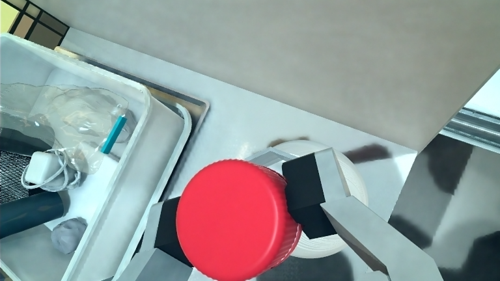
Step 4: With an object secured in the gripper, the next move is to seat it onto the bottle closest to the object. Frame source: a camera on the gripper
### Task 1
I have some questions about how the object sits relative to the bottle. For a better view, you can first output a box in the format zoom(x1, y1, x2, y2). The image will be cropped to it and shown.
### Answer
zoom(130, 61, 350, 281)
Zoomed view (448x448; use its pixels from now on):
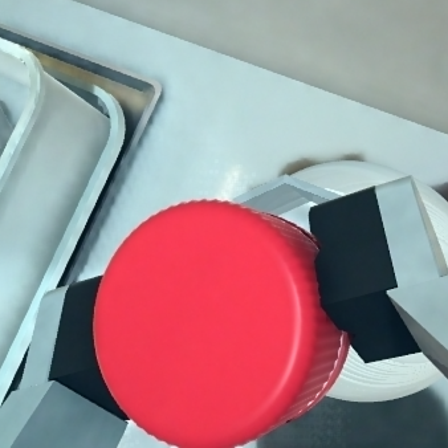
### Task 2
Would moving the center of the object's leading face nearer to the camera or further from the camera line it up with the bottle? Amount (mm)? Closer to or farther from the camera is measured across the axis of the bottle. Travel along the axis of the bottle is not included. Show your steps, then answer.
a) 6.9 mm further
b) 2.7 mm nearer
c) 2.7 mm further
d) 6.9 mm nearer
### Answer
Leading end at (251, 315), bottle at (284, 253)
Gap along the axis ≈ 3.9 mm
Pushed straight on, it lands at (259, 315)
Its miss has a component of 16.0 px further from the camera
Scale that way ≈ 5.91 px/mm
Offset = 16.0 / 5.91 = 2.7 mm
Answer: b
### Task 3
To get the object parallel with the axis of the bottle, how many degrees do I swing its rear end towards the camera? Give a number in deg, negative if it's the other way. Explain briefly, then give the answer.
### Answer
Leading end at (251, 315)
20 mm back along its center line: (197, 319)
If it were straight, that would be at (197, 316)
The difference has a component of 0.3 px nearer to the camera
At about 7.36 px/mm, that's 0.3 / 7.36 = 0.0 mm
Its rear end leans asin(0.0 / 20) = 0° that way
Answer: 0
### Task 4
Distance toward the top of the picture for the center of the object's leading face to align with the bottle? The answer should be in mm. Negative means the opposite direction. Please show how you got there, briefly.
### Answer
Leading end at (251, 315), bottle at (284, 253)
Gap along the axis ≈ 3.9 mm
Pushed straight on, it lands at (259, 315)
Its miss has a component of 65.8 px toward the bottom of the picture
Scale that way ≈ 6.3 px/mm
Offset = 65.8 / 6.3 = 10.4 mm
Answer: +10.4
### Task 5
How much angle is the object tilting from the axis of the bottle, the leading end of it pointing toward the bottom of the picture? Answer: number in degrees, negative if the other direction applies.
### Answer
-1
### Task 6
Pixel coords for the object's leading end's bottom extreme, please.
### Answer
(236, 422)
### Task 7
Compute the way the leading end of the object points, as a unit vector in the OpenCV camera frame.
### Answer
[0.34, 0.21, 0.91]
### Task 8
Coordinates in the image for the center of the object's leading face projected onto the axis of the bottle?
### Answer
(277, 250)
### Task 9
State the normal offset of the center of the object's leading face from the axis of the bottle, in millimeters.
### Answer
10.8 mm
